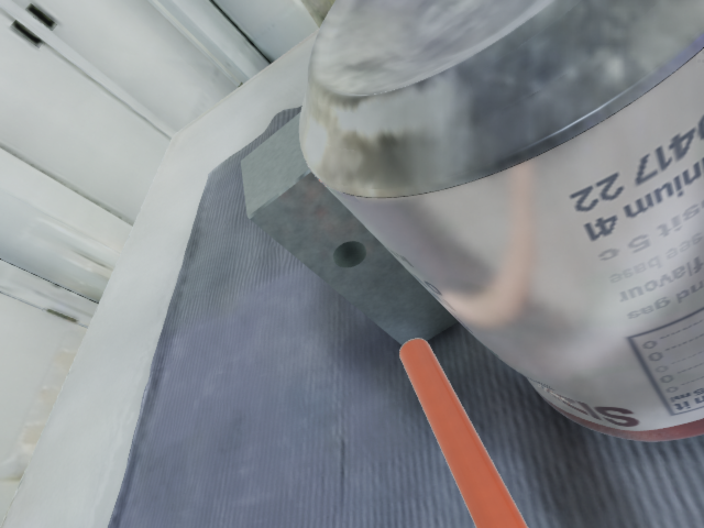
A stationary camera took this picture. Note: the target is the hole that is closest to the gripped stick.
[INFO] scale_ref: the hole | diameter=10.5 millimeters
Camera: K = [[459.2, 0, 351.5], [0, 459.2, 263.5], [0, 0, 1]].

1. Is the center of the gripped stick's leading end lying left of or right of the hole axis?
Right
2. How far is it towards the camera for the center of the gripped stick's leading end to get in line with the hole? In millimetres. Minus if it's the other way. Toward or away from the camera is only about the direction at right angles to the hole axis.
+6.3
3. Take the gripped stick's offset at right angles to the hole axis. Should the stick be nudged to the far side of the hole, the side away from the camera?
No
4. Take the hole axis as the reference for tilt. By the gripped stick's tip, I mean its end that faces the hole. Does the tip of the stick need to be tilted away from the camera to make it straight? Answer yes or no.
no
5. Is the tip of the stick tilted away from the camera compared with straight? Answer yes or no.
yes
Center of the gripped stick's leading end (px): (414, 350)
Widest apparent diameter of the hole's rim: 35 px
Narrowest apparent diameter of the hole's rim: 25 px
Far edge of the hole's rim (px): (354, 266)
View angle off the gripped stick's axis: 47.6°
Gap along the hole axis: 35.5 mm
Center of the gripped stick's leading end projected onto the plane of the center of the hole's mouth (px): (376, 260)
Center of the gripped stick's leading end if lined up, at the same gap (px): (382, 346)
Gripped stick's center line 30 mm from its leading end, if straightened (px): (461, 463)
